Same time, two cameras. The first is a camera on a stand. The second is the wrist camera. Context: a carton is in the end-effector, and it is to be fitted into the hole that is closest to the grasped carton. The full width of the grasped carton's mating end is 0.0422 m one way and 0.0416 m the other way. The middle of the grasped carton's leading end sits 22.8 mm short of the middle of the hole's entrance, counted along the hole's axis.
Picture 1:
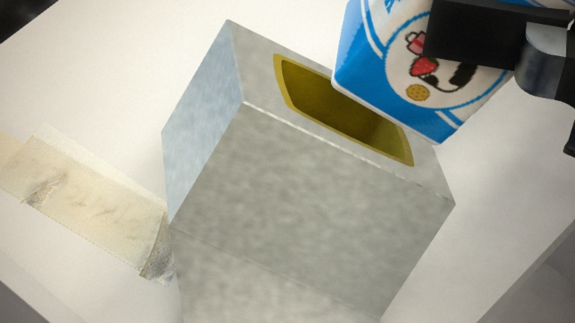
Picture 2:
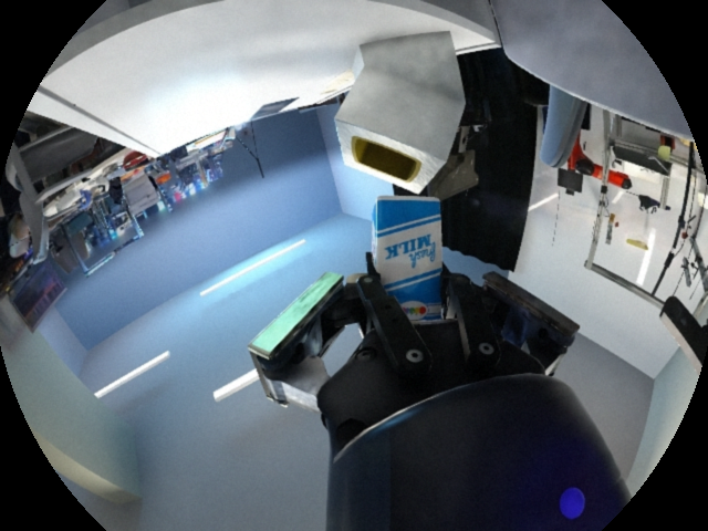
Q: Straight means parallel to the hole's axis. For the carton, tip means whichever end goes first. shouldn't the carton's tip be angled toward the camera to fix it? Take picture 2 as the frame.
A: yes

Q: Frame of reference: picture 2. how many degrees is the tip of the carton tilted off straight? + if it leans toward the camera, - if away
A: -3.0°

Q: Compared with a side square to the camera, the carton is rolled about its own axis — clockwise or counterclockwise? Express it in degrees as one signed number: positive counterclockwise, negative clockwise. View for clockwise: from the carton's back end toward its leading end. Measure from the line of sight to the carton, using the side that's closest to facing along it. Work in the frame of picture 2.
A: -11.5

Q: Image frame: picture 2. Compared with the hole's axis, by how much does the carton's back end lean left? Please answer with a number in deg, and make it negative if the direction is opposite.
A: -23.0
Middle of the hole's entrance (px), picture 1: (342, 108)
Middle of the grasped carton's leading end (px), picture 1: (389, 77)
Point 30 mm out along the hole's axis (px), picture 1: (391, 30)
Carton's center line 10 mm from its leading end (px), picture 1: (408, 57)
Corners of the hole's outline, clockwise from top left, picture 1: (277, 54), (390, 109), (410, 165), (290, 108)
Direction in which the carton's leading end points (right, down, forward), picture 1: [-0.53, 0.55, 0.65]
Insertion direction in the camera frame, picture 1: [-0.49, 0.80, 0.34]
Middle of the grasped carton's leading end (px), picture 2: (403, 203)
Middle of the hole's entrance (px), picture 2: (384, 161)
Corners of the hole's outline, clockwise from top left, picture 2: (354, 136), (419, 161), (408, 182), (356, 161)
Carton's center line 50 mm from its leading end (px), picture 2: (404, 280)
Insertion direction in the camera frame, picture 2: [0.39, -0.92, -0.04]
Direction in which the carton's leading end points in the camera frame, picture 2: [0.00, -1.00, 0.01]
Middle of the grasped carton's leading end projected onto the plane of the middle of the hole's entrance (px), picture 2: (414, 174)
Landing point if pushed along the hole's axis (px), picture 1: (351, 138)

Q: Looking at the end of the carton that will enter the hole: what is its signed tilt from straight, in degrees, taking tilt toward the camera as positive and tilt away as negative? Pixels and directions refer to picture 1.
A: -21.1°

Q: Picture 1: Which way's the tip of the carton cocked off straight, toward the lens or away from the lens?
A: Away
